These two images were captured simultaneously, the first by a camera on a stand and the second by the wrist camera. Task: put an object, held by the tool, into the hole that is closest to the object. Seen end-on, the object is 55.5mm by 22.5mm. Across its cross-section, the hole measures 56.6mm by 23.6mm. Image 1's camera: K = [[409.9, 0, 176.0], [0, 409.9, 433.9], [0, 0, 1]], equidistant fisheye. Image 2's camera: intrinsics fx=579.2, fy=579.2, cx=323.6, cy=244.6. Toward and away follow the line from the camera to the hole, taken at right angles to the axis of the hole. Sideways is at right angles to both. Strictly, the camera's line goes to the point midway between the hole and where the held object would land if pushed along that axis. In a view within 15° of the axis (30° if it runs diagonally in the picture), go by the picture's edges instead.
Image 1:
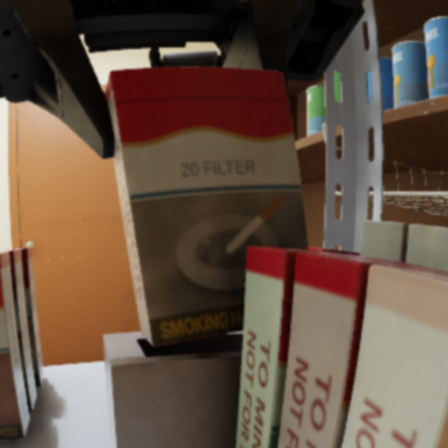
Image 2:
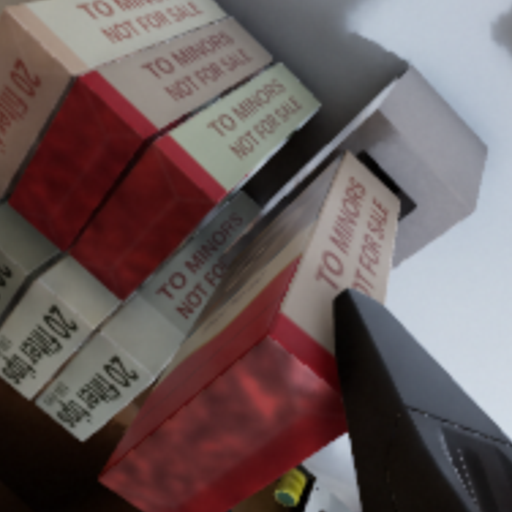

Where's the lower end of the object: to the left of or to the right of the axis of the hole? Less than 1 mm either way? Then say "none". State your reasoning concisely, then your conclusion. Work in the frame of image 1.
Leading end at (227, 326), hole at (220, 342)
Gap along the axis ≈ 6.6 mm
Pushed straight in, it lands at (226, 345)
Its miss has a component of 5.8 px right
Scale that way ≈ 2.88 px/mm
Offset = 5.8 / 2.88 = 2.0 mm
Final answer: Right
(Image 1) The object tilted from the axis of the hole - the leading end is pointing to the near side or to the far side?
Near side
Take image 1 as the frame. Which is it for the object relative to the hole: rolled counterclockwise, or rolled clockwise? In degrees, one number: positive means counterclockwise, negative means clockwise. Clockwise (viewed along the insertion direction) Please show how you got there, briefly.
Across its leading end, its midline runs from (146, 341) to (298, 316)
Matched to the hole, that would run from (146, 341) to (299, 316)
So it's rolled about 1° counterclockwise
Final answer: 1
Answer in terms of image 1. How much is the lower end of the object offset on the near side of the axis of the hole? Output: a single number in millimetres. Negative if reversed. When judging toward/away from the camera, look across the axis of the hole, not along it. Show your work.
Image 1: leading end at (227, 326), hole at (220, 342)
Image 2: leading end at (312, 232), hole at (328, 230)
Let g be the gap along the axis, d the offset away from image 1's camera, and s the offset to the right in image 1
s ≈ 2.0 mm
In image 1 it looks 5.4 mm out along the axis: 0.97 g + 0.26 d = 5.4
In image 2 it looks -4.0 mm across the axis (right is positive): 0.83 d - 0.56 s = -4.0
Solving: g = 6.5 mm, d = -3.5 mm
Final answer: 3.5
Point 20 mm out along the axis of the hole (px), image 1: (222, 286)
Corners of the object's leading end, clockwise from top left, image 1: (141, 335), (284, 312), (314, 320), (152, 347)
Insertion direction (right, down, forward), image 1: [0.00, 0.88, 0.47]
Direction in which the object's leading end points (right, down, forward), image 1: [0.14, 0.90, 0.42]
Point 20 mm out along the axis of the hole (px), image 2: (308, 262)
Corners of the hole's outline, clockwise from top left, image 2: (251, 250), (363, 149), (418, 206), (300, 297)
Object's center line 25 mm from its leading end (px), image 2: (294, 274)
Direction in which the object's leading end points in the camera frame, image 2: [0.17, -0.47, 0.86]
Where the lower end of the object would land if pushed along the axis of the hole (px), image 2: (318, 222)
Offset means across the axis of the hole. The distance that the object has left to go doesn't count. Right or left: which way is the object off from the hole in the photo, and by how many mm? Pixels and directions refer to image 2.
Left, 4.0 mm
